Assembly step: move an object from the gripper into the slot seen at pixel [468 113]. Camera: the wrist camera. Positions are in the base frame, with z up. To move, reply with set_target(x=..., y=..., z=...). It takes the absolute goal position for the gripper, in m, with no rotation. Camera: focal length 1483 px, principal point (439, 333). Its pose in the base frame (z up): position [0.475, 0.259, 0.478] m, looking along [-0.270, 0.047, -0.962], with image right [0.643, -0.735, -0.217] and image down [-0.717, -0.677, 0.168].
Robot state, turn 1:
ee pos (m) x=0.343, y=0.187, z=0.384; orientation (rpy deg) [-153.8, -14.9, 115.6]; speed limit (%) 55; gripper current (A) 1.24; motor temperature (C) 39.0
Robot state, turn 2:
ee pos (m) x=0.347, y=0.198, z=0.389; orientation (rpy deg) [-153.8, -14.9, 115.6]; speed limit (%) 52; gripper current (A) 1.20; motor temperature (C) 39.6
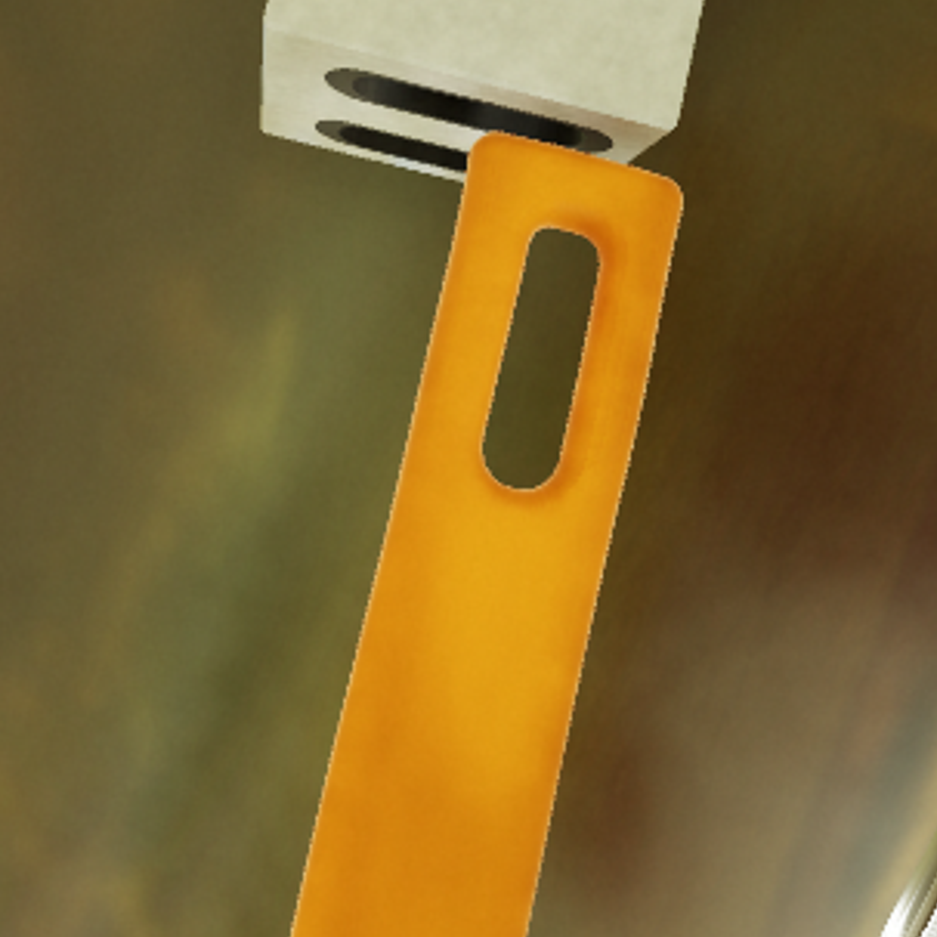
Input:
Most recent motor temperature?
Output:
39.6 C

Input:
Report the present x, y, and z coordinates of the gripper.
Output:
x=0.347, y=0.198, z=0.389

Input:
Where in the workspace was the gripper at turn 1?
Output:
x=0.343, y=0.187, z=0.384
